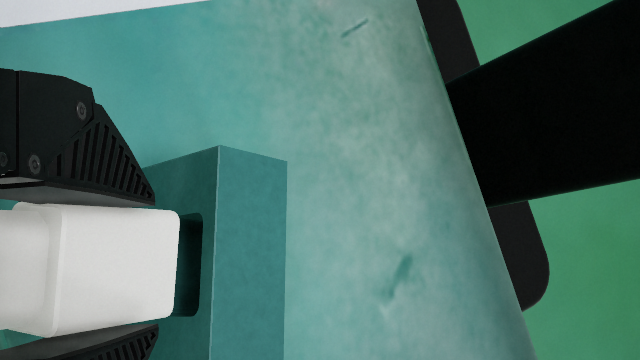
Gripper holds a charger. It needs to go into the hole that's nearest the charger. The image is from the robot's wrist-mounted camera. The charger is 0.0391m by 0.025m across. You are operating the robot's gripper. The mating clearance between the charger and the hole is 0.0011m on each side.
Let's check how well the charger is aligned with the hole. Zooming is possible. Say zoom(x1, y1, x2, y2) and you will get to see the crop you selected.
zoom(0, 10, 350, 360)
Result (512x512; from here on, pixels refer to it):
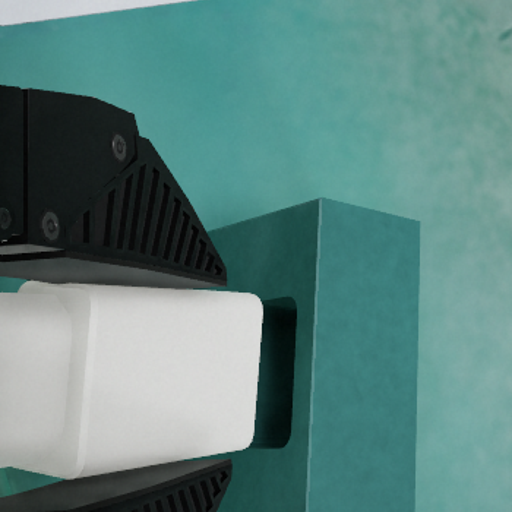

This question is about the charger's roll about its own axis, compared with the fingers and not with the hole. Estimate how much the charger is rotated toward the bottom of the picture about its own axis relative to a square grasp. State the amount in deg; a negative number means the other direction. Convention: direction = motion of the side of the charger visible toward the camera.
8
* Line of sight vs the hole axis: 57°

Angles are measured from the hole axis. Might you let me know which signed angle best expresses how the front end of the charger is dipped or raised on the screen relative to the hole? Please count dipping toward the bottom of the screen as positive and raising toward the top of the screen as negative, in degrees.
-5°
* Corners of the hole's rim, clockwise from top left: [243, 304], [297, 294], [290, 449], [234, 448]
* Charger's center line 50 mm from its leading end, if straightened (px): [18, 352]
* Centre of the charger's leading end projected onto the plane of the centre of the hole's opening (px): [288, 372]

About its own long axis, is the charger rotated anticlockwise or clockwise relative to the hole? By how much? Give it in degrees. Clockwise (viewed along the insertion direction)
Clockwise, 8°
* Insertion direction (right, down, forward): [0.69, 0.16, 0.70]

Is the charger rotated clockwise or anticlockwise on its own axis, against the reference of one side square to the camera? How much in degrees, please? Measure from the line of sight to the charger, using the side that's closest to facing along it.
Clockwise, 7°
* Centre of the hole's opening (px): [265, 372]
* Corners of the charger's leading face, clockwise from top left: [192, 289], [267, 294], [255, 451], [180, 438]
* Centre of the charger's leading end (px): [223, 368]

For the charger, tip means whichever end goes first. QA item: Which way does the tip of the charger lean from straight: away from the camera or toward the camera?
The tip leans 17° away from the camera.

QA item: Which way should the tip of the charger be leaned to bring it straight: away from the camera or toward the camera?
The tip should be leaned 17° toward the camera.
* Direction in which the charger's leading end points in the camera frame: [0.45, 0.08, 0.89]
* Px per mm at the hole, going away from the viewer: 2.0

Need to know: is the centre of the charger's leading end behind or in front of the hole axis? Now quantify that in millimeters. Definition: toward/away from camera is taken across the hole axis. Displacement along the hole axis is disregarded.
In front, 10.9 mm
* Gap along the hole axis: 19.9 mm
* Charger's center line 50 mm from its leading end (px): [54, 377]
